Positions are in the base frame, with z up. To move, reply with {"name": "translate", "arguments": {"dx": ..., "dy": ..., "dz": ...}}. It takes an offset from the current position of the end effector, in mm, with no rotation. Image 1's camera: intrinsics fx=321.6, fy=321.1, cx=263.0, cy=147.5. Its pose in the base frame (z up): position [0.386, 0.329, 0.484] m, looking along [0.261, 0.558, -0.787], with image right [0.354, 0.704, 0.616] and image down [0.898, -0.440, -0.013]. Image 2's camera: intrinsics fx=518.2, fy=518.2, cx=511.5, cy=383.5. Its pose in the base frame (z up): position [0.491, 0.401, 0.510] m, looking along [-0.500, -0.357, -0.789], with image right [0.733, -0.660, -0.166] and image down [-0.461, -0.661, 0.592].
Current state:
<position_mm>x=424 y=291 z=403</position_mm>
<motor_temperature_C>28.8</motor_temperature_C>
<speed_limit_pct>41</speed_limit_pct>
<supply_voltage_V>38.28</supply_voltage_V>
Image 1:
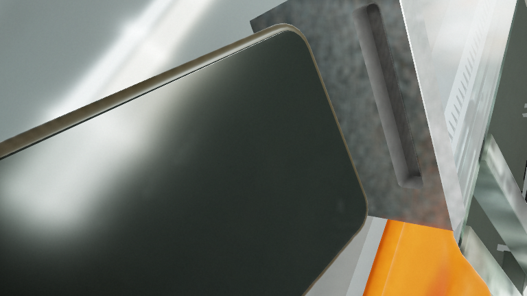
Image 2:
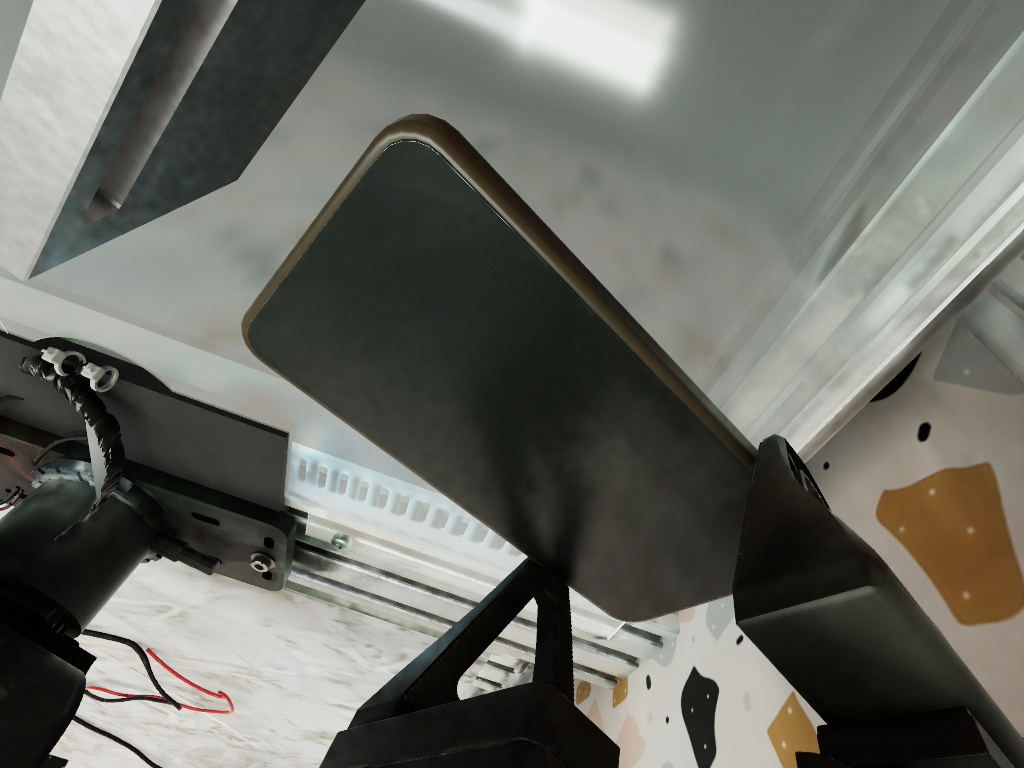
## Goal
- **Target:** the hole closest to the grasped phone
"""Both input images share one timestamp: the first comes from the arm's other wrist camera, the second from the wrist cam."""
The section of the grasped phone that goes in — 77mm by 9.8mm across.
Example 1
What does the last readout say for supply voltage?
38.28 V
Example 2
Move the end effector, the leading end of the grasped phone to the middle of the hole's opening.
{"name": "translate", "arguments": {"dx": 5, "dy": 32, "dz": 4}}
